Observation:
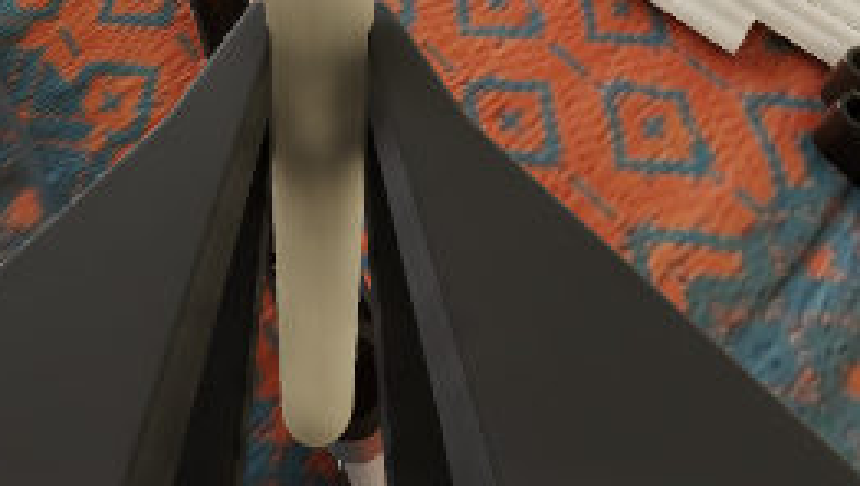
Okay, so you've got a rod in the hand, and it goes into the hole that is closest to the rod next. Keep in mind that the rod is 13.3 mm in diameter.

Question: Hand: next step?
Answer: Swing the rod's rear end 4 degrees left and 13 degrees down in the image, pivoting on its bottom. Move the rod 6 mm right and 4 mm up in the image. Then push it straight in.
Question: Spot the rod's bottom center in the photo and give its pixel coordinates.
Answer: [317, 403]
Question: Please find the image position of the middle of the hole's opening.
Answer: [349, 376]
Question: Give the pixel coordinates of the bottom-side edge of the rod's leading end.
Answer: [316, 447]
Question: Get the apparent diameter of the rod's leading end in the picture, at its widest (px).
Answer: 85 px
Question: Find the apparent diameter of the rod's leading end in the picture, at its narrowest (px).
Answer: 70 px
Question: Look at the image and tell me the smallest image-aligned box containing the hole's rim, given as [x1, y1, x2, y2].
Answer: [315, 334, 384, 420]
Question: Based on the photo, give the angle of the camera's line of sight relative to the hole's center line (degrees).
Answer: 10 degrees
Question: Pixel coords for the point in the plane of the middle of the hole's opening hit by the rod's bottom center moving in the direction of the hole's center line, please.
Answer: [318, 405]
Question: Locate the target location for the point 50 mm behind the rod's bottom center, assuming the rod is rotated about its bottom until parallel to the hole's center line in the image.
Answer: [292, 336]
